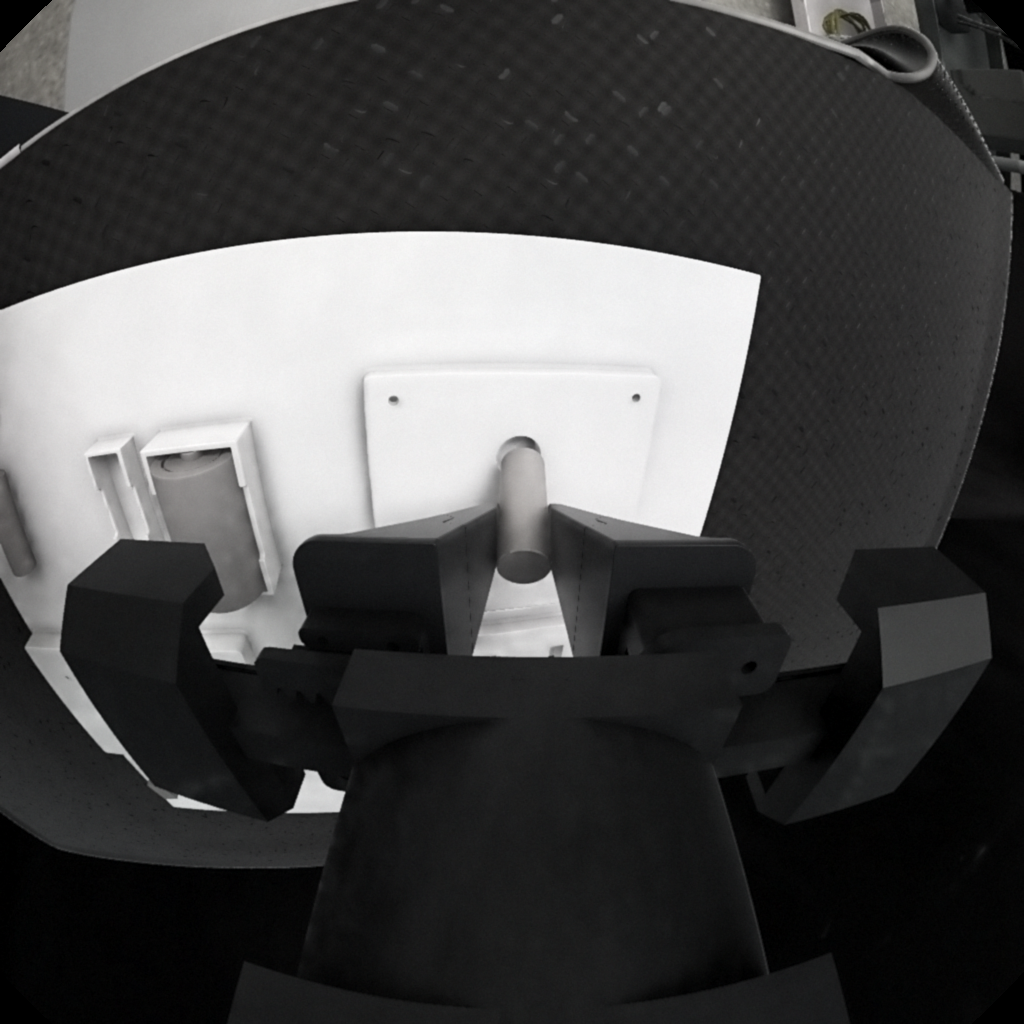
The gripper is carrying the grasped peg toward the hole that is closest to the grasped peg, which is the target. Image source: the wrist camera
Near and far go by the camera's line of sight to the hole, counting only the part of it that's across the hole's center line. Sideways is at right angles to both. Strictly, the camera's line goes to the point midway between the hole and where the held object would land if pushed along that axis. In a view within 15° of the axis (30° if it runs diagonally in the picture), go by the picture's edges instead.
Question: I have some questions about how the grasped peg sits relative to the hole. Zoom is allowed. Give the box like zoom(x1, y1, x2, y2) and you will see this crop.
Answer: zoom(470, 400, 660, 590)
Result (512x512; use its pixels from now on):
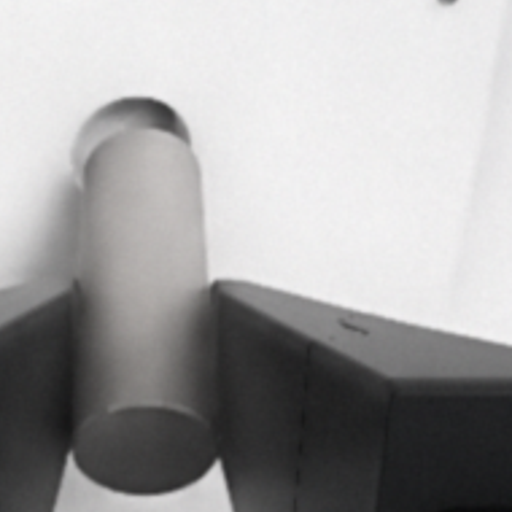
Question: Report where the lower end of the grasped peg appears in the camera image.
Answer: (142, 174)
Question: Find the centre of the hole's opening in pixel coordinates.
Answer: (131, 154)
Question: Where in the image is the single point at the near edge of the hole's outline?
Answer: (103, 106)
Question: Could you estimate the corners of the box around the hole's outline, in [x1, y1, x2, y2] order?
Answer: [70, 97, 190, 209]
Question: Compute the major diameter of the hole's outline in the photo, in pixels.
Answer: 124
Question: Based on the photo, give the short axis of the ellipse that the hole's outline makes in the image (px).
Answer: 108
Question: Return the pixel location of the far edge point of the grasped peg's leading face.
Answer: (167, 216)
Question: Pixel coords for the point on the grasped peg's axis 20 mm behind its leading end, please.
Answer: (143, 272)
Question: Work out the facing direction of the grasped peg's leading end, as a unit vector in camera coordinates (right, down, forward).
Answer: [0.01, -0.68, 0.73]
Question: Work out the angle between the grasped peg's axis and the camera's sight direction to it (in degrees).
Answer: 37
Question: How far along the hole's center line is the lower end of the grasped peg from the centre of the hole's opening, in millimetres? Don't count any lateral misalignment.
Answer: 5 mm
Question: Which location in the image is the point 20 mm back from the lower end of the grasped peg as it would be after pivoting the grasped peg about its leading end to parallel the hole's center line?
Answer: (182, 245)
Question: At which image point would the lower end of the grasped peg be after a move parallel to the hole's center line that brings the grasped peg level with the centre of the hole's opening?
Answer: (132, 158)
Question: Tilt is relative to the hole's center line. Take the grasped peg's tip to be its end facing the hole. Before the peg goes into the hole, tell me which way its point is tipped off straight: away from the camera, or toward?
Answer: Toward
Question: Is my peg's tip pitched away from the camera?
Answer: No.
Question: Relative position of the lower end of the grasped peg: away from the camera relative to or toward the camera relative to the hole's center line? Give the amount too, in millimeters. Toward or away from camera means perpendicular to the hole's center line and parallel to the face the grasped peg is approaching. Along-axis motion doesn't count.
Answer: 1 mm away
